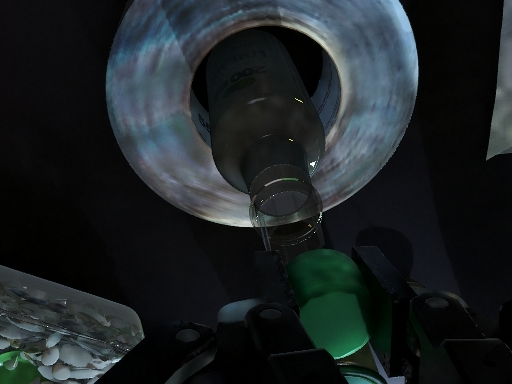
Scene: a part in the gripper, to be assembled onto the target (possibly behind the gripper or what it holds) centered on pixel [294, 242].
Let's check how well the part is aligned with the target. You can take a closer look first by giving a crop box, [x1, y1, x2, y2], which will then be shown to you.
[210, 180, 380, 350]
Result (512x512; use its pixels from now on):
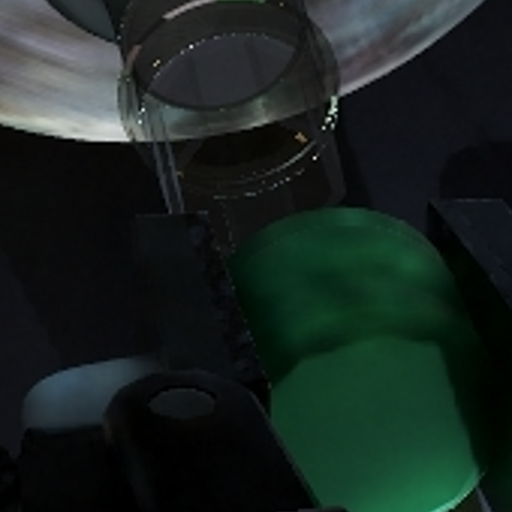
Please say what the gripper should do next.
Swing the part's back end 5° away from the viewer, pivoting on its leading end. Shift the part 3.6 mm to the left. Then push it straight on.
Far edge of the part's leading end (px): (352,412)
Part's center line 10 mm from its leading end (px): (348,379)
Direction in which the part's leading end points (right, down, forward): [-0.11, -0.45, 0.89]
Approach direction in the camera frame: [-0.10, -0.53, 0.84]
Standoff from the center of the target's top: 20.3 mm
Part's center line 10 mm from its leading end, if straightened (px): (347,387)
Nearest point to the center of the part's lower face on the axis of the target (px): (287,313)
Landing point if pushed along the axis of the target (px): (289,189)
